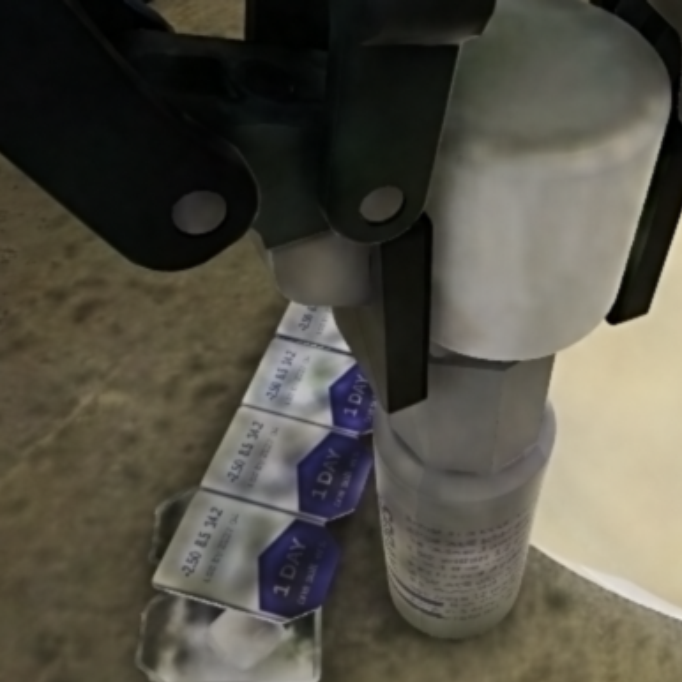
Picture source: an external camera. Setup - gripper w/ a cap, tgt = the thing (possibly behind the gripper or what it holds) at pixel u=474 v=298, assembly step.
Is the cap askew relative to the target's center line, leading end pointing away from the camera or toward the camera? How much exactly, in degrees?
1° away

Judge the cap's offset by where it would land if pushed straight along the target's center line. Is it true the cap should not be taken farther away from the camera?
No

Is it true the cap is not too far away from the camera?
Yes

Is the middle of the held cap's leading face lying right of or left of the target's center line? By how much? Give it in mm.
4 mm right

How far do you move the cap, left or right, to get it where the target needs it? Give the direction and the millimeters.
4 mm left

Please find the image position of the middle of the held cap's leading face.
(502, 276)

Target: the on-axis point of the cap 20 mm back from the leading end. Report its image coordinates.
(513, 175)

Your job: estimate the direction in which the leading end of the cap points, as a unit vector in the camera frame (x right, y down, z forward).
[-0.09, 0.52, 0.85]

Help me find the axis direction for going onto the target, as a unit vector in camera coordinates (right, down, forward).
[-0.09, 0.54, 0.84]

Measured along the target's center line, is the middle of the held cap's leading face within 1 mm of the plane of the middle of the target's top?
No

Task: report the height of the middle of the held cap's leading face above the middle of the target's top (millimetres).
8

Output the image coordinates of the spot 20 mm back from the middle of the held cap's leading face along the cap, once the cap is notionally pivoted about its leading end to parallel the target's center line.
(513, 173)

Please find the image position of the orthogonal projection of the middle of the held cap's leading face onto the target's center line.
(476, 266)

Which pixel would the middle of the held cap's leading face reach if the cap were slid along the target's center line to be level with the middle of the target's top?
(499, 308)
